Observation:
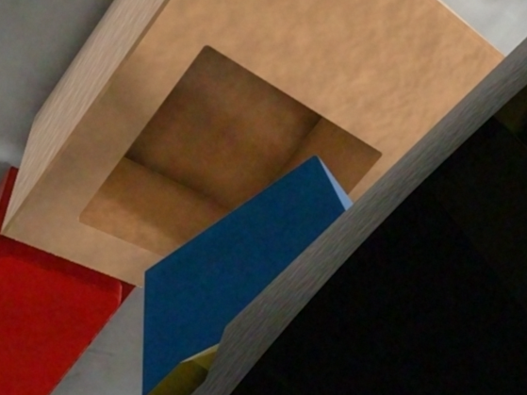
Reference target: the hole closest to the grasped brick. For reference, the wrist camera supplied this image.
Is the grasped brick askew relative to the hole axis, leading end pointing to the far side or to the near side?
Far side
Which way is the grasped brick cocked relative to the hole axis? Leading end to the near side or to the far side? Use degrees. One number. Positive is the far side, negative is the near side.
6
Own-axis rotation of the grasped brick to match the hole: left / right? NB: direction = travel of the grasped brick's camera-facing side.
Left
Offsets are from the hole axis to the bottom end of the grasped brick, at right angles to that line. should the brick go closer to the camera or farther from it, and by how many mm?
closer to the camera, 11 mm
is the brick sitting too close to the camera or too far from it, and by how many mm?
too far from the camera, 11 mm
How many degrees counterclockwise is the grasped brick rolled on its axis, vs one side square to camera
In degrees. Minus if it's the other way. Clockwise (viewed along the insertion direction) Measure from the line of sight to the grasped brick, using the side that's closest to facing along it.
20
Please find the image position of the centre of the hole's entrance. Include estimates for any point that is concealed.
[235, 185]
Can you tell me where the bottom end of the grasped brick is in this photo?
[286, 277]
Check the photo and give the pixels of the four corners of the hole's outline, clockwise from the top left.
[205, 43], [383, 153], [259, 296], [75, 220]
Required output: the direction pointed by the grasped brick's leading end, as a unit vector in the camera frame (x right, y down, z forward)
[-0.26, -0.40, 0.88]
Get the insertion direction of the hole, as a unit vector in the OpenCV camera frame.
[-0.25, -0.50, 0.83]
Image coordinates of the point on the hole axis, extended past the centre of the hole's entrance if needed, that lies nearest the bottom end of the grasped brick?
[245, 232]
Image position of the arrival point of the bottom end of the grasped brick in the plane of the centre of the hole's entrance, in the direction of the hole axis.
[274, 229]
